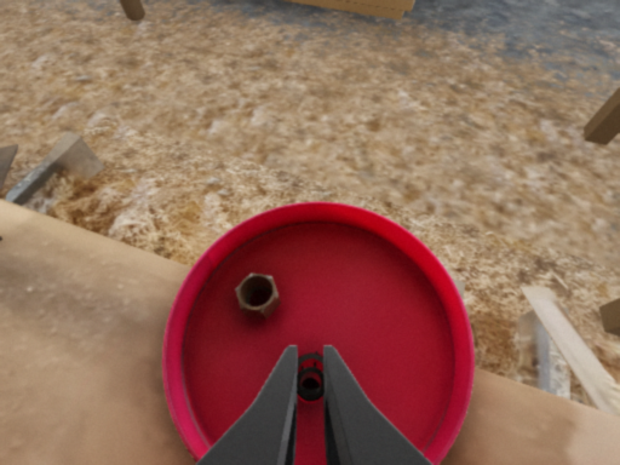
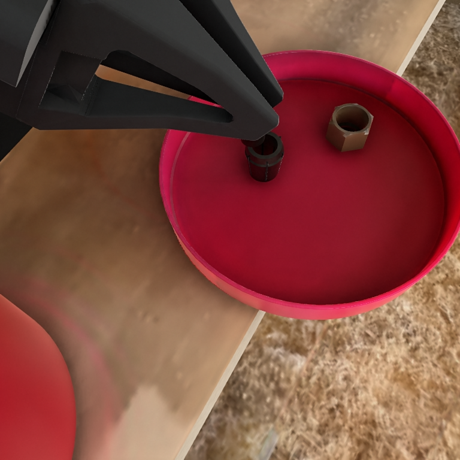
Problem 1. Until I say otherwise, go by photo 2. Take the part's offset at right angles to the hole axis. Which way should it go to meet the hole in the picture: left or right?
Right

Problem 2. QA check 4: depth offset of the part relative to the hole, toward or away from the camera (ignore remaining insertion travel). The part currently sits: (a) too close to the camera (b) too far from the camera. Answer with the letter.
b

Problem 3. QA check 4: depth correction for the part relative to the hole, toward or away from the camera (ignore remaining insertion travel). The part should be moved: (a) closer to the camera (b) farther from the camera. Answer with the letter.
a
